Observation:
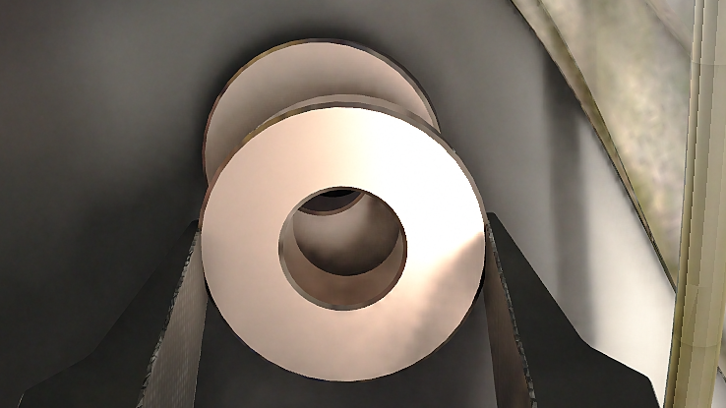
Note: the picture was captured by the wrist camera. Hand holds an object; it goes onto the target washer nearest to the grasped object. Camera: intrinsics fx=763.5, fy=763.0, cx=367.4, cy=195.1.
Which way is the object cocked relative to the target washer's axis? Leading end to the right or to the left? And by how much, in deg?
Left, 5°
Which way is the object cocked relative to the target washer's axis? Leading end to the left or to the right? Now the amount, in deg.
Left, 5°
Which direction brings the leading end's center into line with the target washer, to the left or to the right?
Left
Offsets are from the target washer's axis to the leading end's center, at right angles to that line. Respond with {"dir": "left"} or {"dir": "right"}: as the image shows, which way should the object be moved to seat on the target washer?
{"dir": "left"}
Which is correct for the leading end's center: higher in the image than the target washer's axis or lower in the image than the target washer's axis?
Lower
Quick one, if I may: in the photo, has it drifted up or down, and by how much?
Down, 8.2 mm
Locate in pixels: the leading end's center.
(346, 224)
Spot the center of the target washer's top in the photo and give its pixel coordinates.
(320, 163)
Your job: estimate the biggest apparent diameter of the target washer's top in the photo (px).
246 px
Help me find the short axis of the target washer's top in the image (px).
238 px
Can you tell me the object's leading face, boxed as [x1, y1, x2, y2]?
[216, 94, 476, 346]
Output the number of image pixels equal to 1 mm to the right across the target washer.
6.1
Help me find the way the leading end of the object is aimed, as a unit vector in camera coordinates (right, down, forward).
[0.01, -0.21, 0.98]
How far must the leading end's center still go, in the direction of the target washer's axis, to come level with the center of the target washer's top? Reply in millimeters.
Unclear from nearly end-on: roughly 2 to 15 mm. A side view would settle it.
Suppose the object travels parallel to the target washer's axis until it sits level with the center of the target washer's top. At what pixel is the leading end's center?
(352, 213)
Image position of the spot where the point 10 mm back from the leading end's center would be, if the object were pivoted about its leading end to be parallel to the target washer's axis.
(337, 241)
